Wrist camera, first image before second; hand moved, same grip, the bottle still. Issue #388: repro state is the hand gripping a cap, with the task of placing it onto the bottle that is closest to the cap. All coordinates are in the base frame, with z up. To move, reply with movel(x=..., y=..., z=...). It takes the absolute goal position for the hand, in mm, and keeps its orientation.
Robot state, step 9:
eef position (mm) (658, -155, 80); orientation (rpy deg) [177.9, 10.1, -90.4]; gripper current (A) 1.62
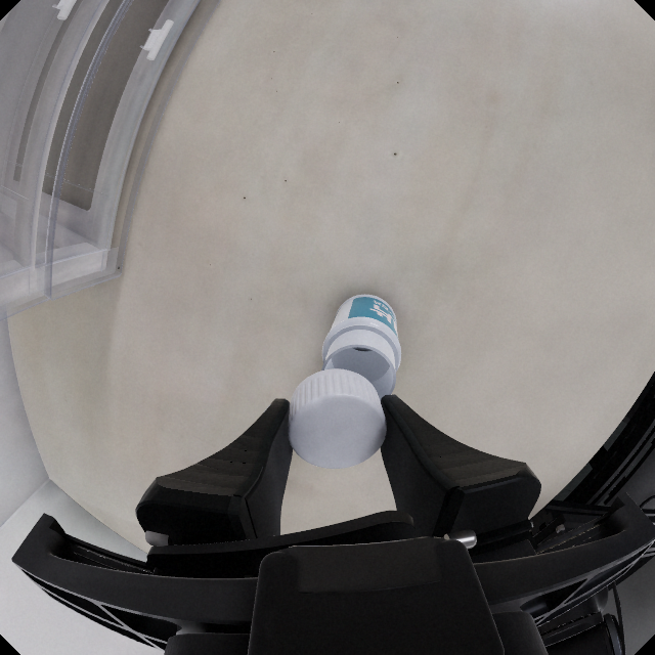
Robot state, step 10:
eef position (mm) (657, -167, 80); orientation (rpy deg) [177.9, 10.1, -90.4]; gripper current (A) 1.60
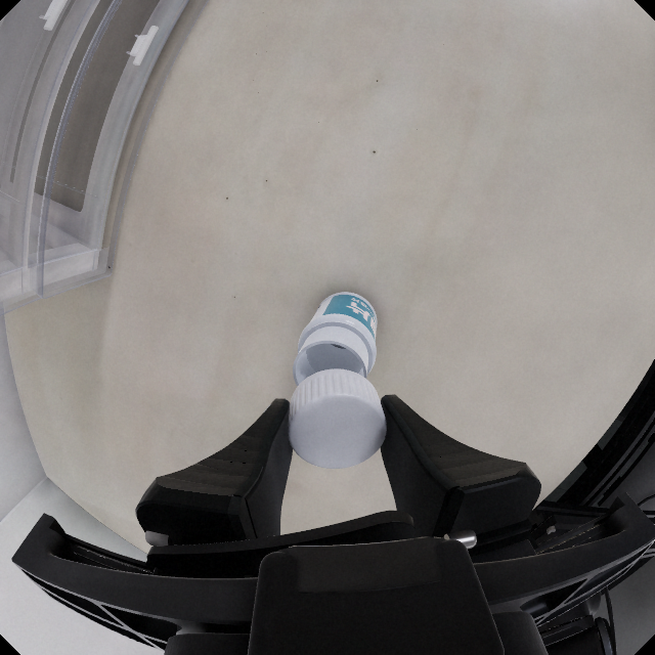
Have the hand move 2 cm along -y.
movel(x=657, y=-187, z=80)
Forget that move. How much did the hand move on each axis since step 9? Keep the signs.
(-1, -12, 0)
